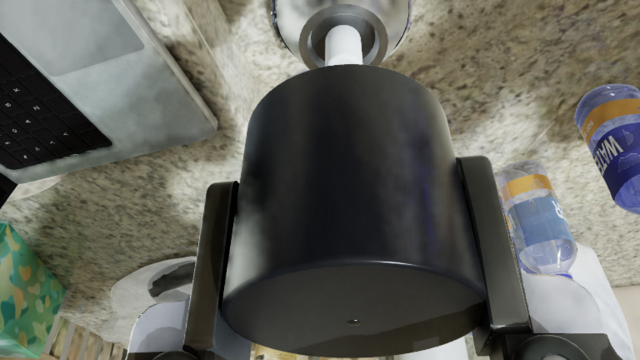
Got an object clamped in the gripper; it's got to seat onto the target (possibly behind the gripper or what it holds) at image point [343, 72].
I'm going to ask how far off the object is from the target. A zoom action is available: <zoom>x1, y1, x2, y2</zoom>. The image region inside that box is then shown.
<zoom>190, 10, 500, 320</zoom>
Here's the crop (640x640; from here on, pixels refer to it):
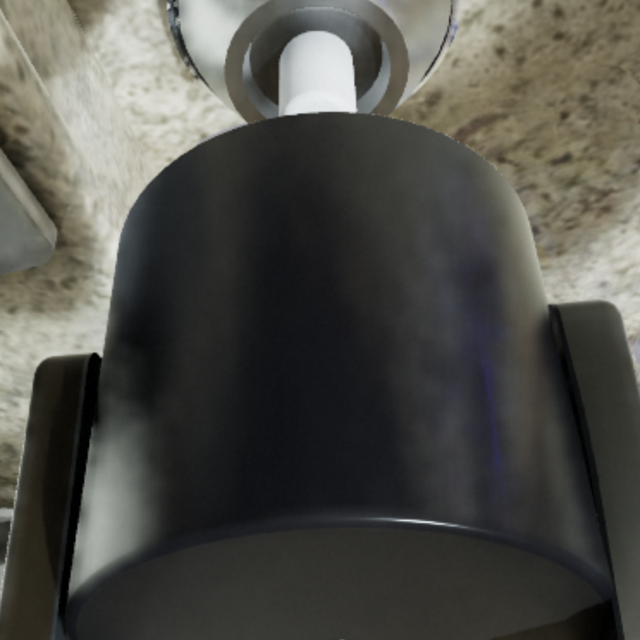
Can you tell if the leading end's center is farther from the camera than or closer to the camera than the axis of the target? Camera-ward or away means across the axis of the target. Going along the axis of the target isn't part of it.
Closer
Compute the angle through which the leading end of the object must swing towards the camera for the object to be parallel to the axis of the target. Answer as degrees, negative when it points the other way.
-1.4
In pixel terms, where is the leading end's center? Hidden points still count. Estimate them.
(322, 276)
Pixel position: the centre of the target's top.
(317, 128)
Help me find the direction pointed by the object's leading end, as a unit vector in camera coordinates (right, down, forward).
[0.01, -0.80, 0.60]
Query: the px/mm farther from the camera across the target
5.3
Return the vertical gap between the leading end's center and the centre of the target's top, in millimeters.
34.4 mm
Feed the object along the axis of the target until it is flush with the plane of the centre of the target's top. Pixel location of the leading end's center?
(317, 108)
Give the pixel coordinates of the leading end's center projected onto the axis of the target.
(323, 296)
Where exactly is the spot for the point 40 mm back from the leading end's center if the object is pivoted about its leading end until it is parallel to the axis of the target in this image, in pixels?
(332, 573)
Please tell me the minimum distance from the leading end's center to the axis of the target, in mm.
3.8 mm
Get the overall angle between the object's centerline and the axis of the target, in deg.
1.4°
